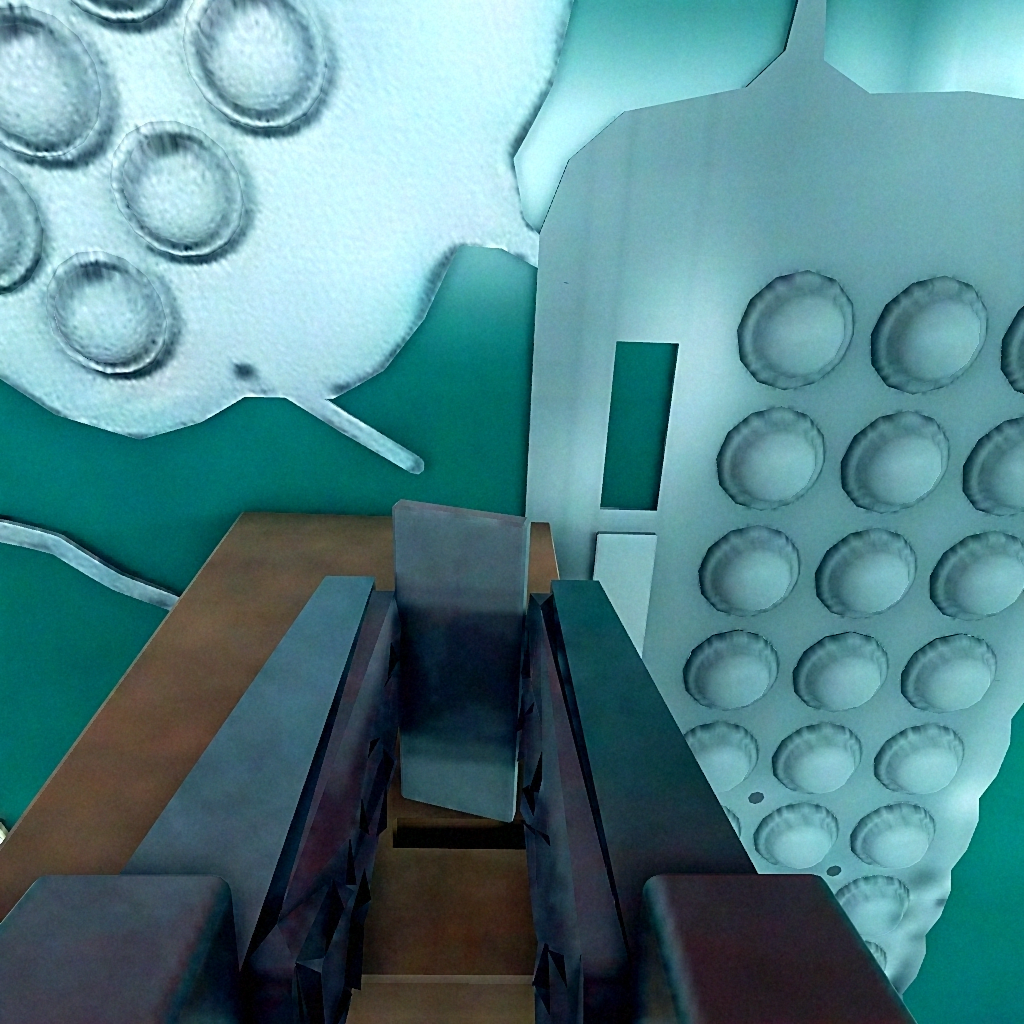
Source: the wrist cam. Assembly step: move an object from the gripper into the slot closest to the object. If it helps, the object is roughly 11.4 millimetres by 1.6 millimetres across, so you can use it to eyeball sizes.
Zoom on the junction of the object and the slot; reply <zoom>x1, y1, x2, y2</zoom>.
<zoom>260, 420, 860, 1020</zoom>
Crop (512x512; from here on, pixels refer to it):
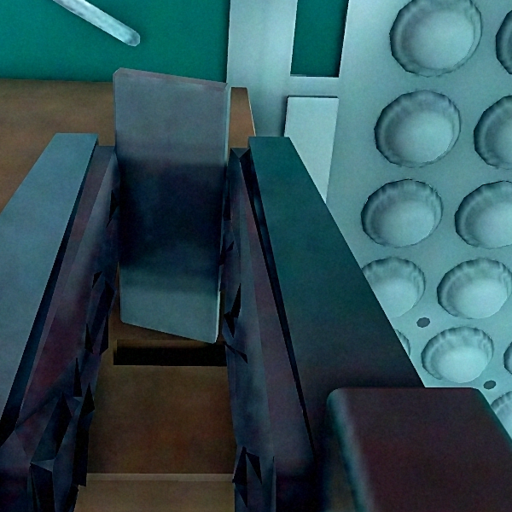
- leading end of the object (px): (168, 329)
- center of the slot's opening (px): (170, 352)
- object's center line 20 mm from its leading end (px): (170, 183)
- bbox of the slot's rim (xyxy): [110, 339, 229, 366]
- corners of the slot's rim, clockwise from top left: (113, 339), (228, 340), (229, 366), (110, 364)
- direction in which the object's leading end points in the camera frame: [-0.04, 0.91, 0.42]
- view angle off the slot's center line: 43 degrees
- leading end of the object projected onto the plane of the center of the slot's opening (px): (168, 346)
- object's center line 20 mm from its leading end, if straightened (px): (172, 182)

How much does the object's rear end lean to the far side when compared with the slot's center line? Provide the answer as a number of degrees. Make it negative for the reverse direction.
-1

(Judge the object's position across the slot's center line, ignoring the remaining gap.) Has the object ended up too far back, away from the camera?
Yes

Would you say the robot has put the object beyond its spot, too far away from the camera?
Yes

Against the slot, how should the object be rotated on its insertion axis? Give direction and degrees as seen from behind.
Anticlockwise 16°

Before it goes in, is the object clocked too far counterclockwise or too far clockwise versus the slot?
clockwise

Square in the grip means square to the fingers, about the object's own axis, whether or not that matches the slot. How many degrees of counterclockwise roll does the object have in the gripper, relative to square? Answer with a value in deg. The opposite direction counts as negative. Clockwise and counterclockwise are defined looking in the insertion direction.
-17

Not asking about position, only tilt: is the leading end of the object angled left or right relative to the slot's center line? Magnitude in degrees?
right, 1 degree
